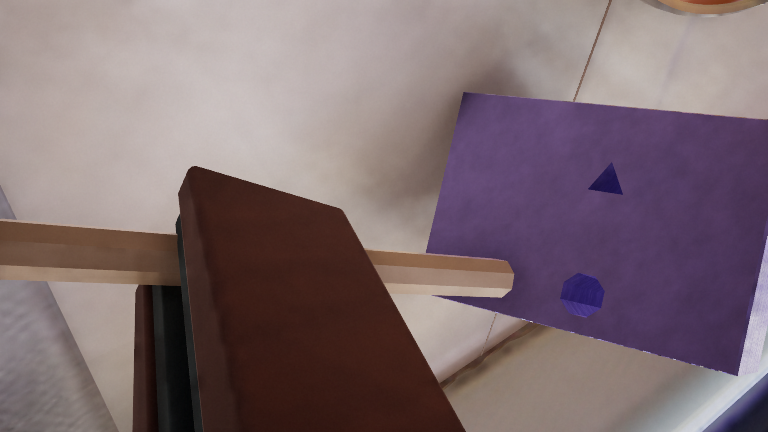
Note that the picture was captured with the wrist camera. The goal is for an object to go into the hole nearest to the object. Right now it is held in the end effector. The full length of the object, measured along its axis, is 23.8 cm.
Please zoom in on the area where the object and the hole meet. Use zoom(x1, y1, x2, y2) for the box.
zoom(370, 122, 680, 432)
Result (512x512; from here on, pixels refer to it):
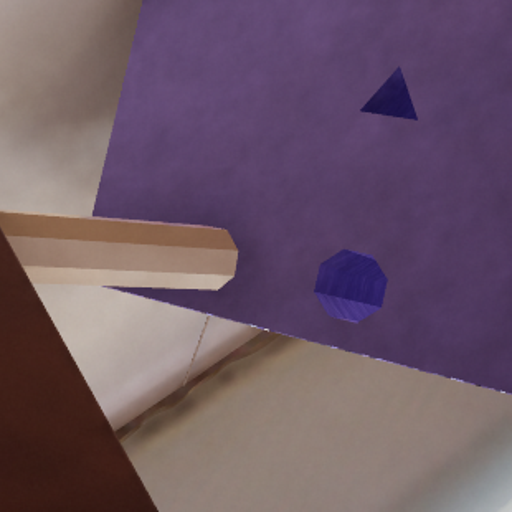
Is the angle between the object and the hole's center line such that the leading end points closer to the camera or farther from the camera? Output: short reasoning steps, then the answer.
If it were straight, the object would be seen about 22° from end-on
It's seen about 39° from end-on
Its rear end leans 39 - 22 = 17° farther from the camera, so its leading end points closer to the camera
Final answer: closer
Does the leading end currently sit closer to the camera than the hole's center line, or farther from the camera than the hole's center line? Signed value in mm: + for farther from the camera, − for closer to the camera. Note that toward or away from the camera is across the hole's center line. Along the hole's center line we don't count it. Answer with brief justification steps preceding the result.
Leading end at [212, 257], hole at [350, 285]
Gap along the axis ≈ 27.6 mm
Pushed straight in, it lands at [295, 278]
Its miss has a component of 54.9 px farther from the camera
Scale that way ≈ 8.11 px/mm
Offset = 54.9 / 8.11 = 6.8 mm
Final answer: +6.8
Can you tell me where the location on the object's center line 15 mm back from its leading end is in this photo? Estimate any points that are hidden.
[113, 251]
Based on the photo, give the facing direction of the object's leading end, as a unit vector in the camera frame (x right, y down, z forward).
[0.74, 0.09, 0.67]
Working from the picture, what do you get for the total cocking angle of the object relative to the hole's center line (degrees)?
17°
